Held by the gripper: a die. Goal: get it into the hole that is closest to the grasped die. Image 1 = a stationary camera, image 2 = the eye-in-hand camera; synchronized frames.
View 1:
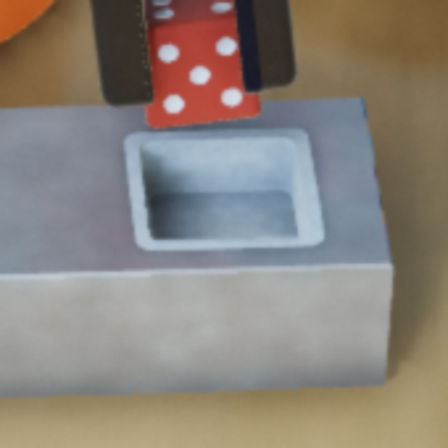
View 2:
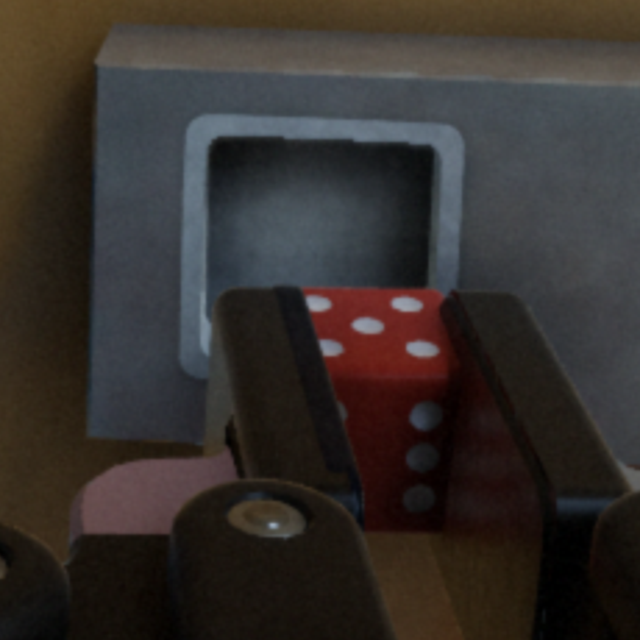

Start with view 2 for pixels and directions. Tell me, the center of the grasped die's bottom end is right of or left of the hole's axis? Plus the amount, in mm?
2 mm right

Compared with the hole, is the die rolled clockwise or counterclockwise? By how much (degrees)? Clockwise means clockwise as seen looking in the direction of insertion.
0.6 degrees clockwise

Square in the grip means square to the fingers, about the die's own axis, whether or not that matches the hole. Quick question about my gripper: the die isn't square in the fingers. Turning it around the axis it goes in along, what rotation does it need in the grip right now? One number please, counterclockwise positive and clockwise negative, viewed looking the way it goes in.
-1.8°

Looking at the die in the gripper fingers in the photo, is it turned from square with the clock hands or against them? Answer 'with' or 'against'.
against

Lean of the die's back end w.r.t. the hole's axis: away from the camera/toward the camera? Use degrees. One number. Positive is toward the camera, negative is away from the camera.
-10.4

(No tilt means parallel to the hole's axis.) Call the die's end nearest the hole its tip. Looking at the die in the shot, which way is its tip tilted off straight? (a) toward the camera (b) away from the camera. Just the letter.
a

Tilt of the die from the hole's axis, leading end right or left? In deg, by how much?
5.2 degrees left

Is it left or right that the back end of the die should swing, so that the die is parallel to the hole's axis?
left

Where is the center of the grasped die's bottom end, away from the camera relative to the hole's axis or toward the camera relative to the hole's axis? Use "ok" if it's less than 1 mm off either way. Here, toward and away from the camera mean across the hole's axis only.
away
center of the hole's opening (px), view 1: (223, 188)
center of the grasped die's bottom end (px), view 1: (201, 98)
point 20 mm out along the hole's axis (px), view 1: (228, 70)
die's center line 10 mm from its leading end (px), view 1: (194, 32)
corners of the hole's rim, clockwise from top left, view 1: (137, 141), (294, 136), (310, 236), (150, 241)
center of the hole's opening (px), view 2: (319, 253)
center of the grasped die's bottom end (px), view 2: (349, 361)
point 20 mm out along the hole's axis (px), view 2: (322, 322)
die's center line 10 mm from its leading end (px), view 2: (365, 422)
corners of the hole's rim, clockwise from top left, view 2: (206, 134), (443, 144), (431, 370), (199, 359)
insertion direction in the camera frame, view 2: [0.08, -0.18, 0.98]
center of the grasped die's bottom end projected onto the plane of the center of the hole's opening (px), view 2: (346, 324)
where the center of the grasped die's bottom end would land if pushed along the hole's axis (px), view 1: (198, 157)
